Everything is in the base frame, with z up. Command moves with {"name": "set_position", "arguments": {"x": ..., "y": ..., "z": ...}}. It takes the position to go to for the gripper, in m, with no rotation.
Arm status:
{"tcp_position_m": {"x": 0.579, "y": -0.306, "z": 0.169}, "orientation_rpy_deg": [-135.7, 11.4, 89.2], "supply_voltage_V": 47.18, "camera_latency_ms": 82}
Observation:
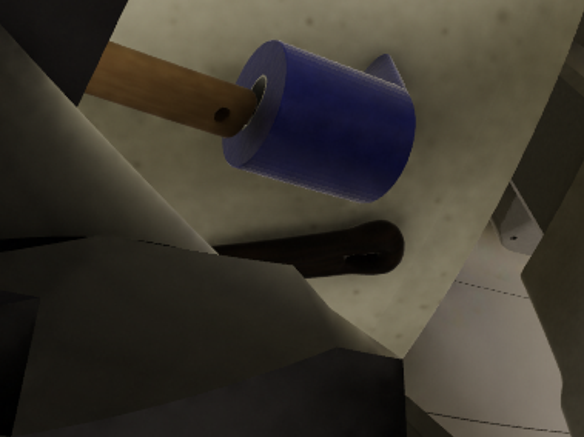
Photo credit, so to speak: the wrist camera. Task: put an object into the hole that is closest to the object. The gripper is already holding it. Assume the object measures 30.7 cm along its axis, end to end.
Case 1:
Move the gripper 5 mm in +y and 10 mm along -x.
{"name": "set_position", "arguments": {"x": 0.569, "y": -0.301, "z": 0.169}}
